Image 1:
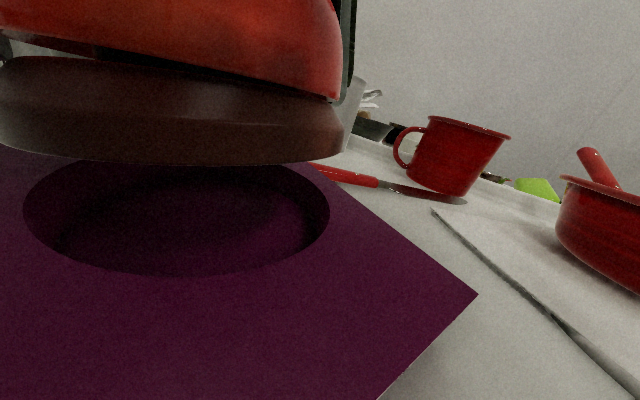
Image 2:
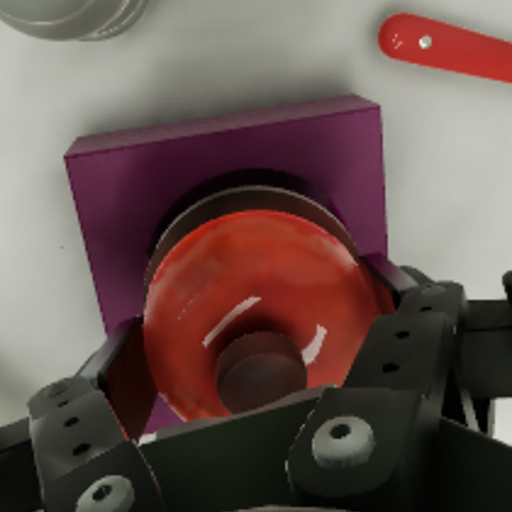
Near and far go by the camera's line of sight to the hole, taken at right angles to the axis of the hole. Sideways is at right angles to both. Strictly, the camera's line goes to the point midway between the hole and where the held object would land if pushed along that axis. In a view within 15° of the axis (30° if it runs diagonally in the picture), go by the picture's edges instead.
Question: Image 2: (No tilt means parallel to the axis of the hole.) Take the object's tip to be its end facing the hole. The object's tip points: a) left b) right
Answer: b
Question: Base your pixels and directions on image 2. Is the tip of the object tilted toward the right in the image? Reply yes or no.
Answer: yes
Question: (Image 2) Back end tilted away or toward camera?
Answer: toward
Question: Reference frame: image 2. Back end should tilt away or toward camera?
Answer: away
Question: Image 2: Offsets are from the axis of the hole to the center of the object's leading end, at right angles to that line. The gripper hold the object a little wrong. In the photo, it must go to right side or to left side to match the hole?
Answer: Right side
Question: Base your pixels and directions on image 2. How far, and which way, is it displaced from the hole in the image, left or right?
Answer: 1 mm left
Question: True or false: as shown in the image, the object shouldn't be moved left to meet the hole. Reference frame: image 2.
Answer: True
